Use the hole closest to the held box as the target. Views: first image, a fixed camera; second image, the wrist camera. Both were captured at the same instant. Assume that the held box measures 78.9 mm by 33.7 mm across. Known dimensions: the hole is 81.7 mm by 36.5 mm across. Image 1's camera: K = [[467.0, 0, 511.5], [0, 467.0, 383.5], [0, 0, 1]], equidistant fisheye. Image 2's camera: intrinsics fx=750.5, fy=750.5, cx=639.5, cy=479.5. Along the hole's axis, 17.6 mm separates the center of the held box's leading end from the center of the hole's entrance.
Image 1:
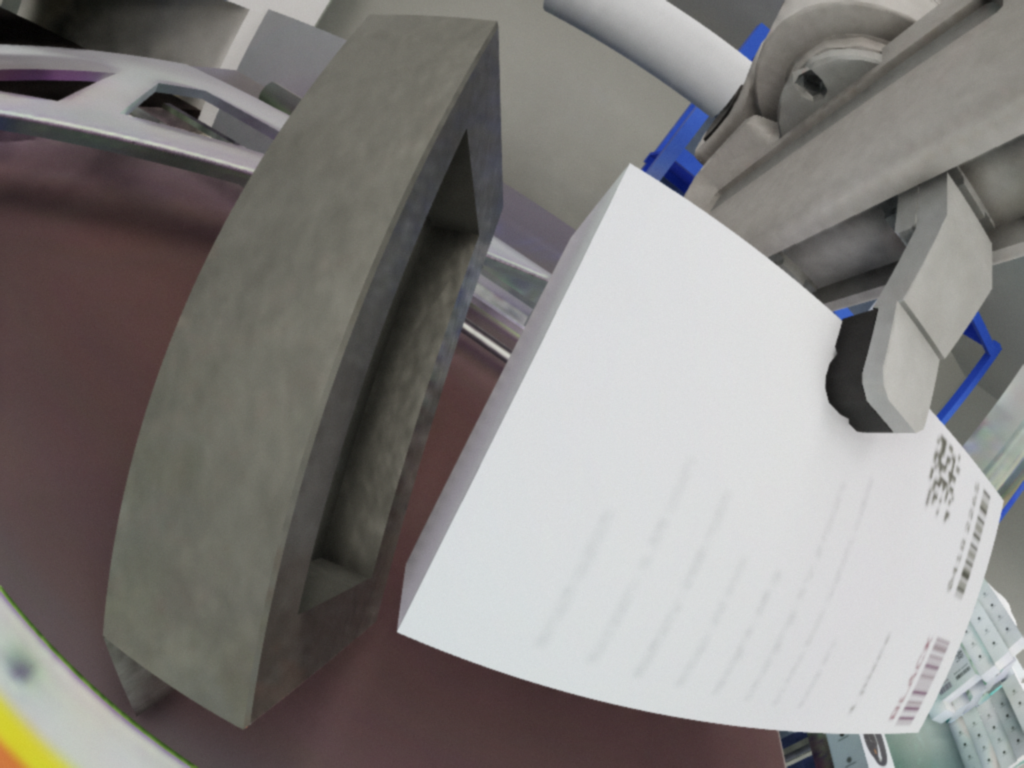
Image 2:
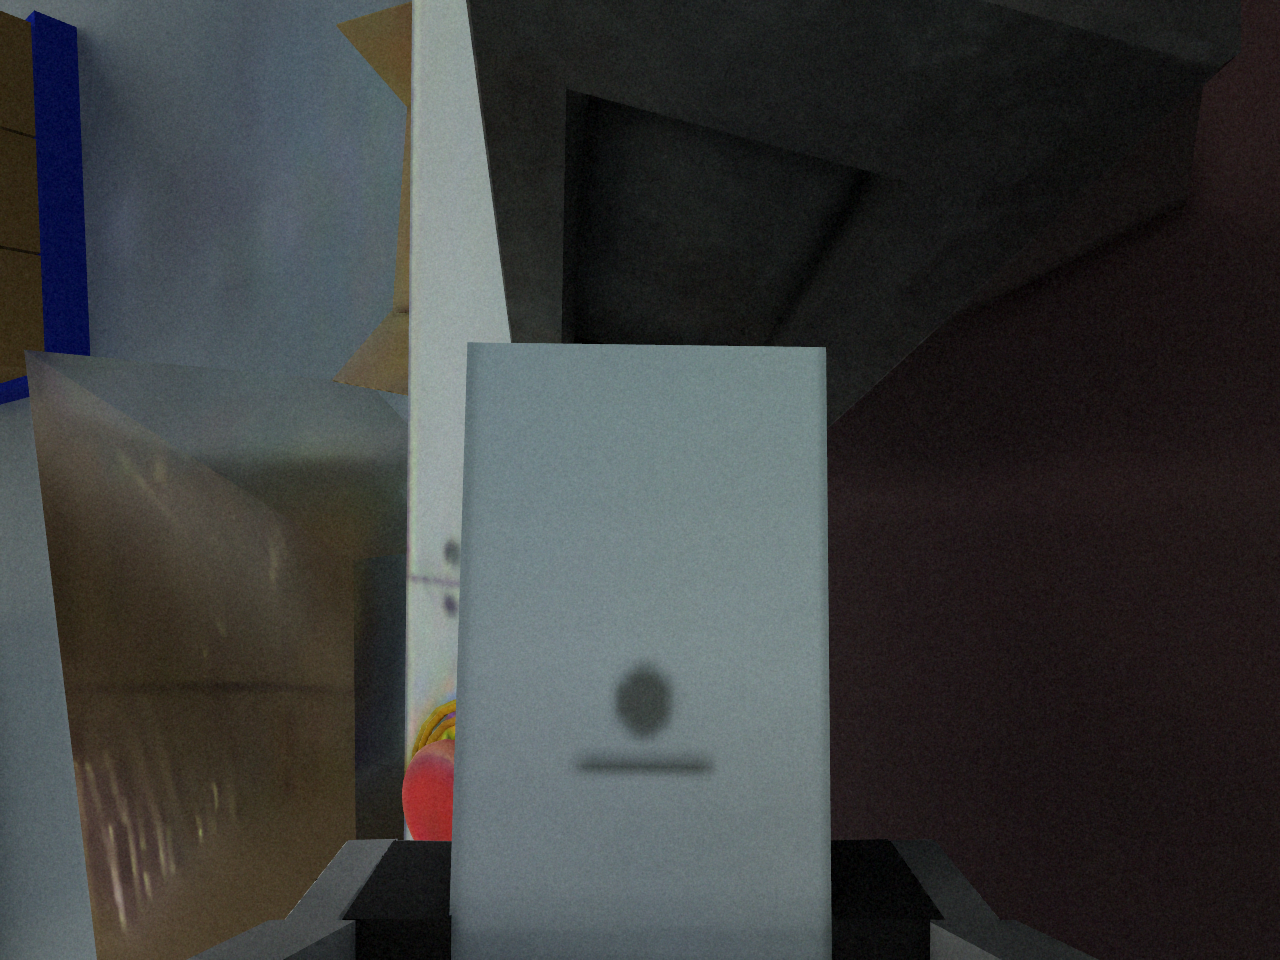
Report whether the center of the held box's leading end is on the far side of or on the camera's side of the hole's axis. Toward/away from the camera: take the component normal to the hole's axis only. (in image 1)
camera's side

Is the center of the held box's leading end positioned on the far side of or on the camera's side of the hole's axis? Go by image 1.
camera's side

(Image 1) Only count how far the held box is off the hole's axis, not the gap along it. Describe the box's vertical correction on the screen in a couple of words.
Move it down

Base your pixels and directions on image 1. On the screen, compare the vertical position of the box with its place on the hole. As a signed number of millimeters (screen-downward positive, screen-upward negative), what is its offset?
-2.1 mm

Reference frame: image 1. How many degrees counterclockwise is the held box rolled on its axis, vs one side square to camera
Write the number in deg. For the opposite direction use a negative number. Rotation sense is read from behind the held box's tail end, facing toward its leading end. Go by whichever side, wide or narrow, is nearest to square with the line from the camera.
-8.8

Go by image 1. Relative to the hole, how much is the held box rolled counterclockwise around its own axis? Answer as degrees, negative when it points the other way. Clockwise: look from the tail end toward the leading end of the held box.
+4.5

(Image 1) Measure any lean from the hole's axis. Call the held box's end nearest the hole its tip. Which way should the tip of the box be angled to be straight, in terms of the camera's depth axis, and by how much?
Away from the camera, 10.9°

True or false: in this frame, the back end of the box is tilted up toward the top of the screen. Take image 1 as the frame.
False

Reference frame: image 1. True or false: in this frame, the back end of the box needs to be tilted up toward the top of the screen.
True
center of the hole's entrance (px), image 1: x=406, y=372
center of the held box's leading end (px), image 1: x=504, y=385
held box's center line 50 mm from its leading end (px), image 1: x=725, y=501
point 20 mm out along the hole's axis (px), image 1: x=515, y=401
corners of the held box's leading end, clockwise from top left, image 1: x=629, y=163, x=396, y=632, x=405, y=563, x=570, y=238
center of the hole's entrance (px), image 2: x=677, y=318
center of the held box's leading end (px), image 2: x=642, y=415
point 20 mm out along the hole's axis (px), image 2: x=648, y=437
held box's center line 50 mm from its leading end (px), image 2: x=638, y=767
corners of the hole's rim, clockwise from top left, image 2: x=566, y=88, x=908, y=182, x=731, y=430, x=560, y=387
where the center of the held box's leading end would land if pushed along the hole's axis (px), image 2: x=667, y=310
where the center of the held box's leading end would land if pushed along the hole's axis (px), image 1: x=407, y=360
